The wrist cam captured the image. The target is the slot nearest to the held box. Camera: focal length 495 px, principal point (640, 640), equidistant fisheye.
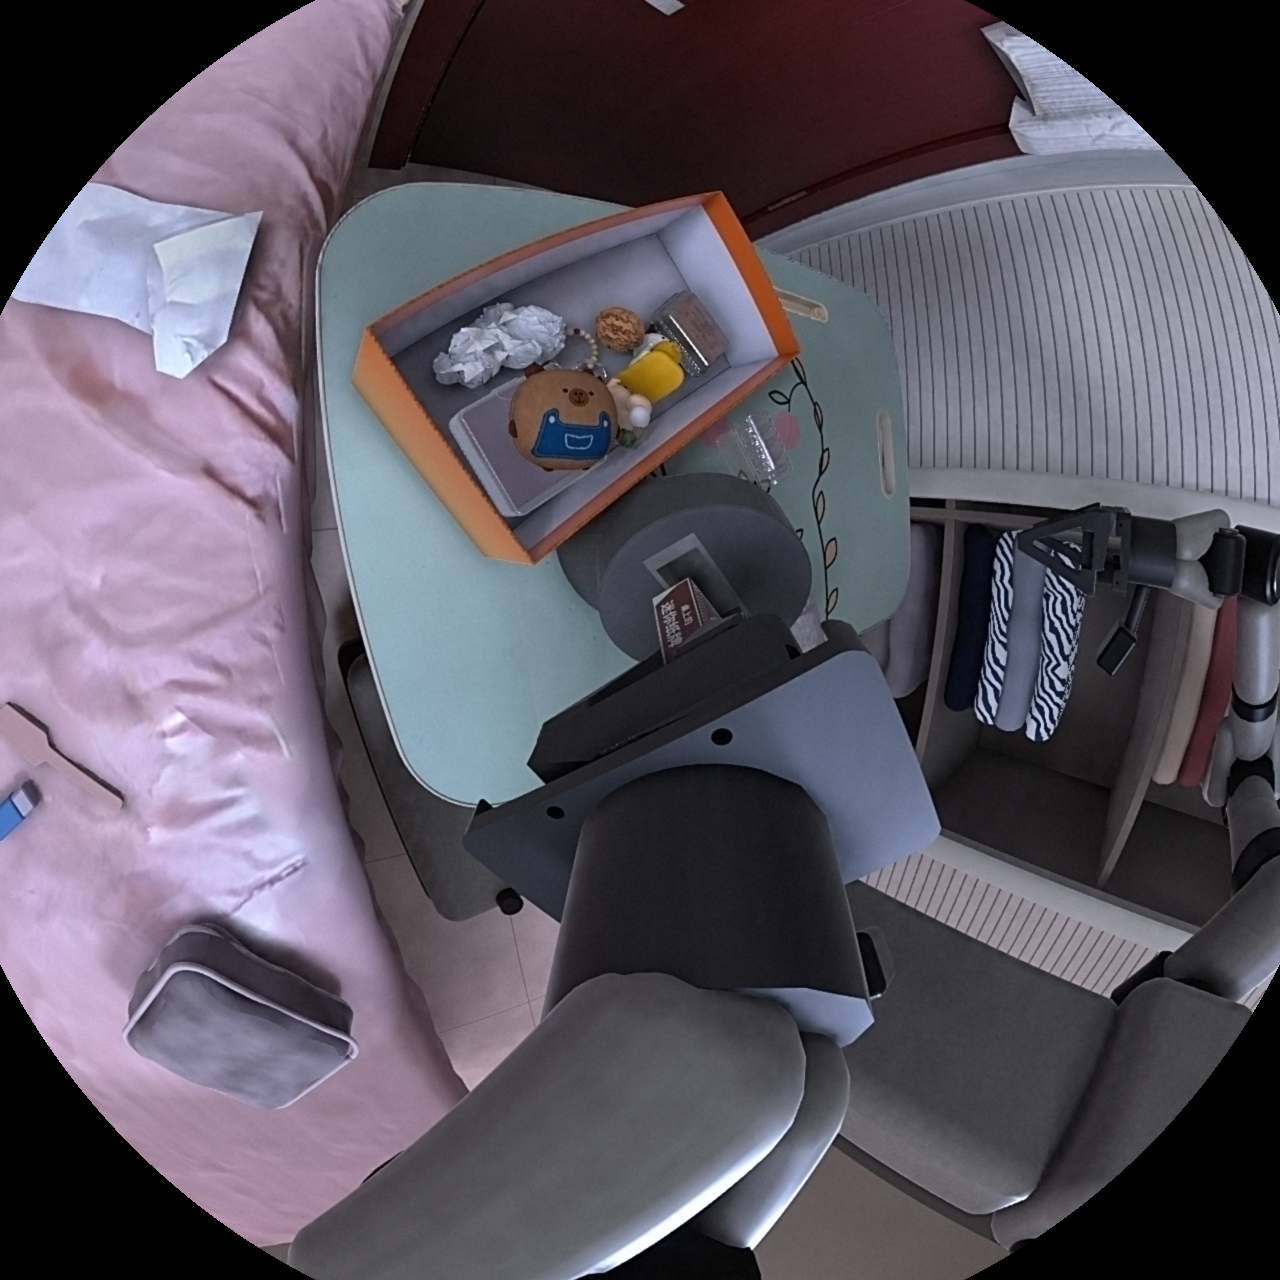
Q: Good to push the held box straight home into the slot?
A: No. Shift the held box 0.005 m right and 0.004 m away from the camera. Then slide it straight in.

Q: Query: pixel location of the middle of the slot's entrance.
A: (708, 600)

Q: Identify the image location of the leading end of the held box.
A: (705, 629)

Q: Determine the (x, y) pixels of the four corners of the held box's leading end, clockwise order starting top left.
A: (651, 598), (689, 576), (751, 657), (717, 674)

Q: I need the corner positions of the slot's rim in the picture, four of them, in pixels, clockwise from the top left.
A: (655, 569), (696, 546), (753, 627), (718, 645)

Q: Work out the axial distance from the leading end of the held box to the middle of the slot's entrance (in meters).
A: 0.023

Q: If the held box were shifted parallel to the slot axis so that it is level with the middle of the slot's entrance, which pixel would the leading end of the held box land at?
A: (696, 597)
